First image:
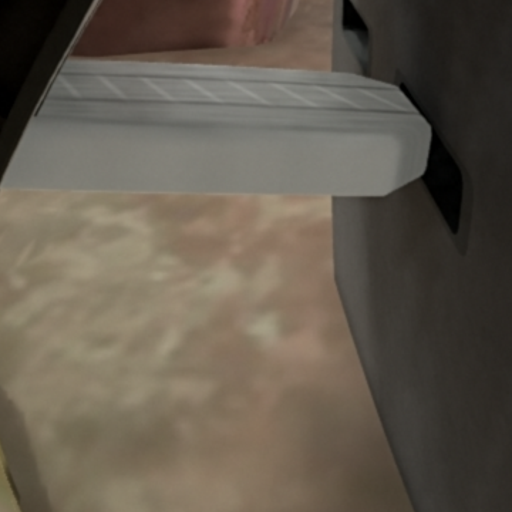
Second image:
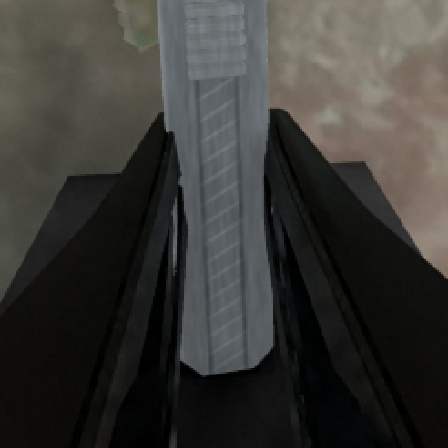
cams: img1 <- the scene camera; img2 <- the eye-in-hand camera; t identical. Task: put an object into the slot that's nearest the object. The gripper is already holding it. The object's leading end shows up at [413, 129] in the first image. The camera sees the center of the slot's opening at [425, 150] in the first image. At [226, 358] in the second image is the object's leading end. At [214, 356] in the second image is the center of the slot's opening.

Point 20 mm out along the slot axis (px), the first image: [232, 169]
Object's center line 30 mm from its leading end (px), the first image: [127, 118]
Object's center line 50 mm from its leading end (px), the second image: [219, 161]
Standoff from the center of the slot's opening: 0.6 mm
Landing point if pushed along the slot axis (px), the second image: [226, 360]
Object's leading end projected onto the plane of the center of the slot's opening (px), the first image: [417, 129]
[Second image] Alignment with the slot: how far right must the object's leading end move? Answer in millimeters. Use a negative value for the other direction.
-2.9
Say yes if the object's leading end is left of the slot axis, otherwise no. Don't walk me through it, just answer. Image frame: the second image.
No
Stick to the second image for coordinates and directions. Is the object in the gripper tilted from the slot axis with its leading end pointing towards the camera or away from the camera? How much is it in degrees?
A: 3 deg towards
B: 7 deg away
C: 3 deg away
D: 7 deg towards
B
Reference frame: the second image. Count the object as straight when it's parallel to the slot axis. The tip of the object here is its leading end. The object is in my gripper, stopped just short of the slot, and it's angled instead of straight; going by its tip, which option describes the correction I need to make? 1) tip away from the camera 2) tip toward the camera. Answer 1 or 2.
2
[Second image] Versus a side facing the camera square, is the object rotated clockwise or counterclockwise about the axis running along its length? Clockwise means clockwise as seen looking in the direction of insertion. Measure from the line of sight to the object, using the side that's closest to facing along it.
Counterclockwise
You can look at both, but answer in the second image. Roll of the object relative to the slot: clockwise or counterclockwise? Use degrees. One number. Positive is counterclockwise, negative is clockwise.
6
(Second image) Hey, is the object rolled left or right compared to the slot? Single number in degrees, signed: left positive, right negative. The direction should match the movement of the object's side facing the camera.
-6
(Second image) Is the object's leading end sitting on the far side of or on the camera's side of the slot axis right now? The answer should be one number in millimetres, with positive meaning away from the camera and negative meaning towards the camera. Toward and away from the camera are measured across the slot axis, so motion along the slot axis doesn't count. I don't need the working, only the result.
-1.1
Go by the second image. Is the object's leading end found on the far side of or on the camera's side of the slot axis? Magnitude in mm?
Camera's side, 1.1 mm
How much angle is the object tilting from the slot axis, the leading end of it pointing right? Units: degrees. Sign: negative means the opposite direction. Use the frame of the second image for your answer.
-1
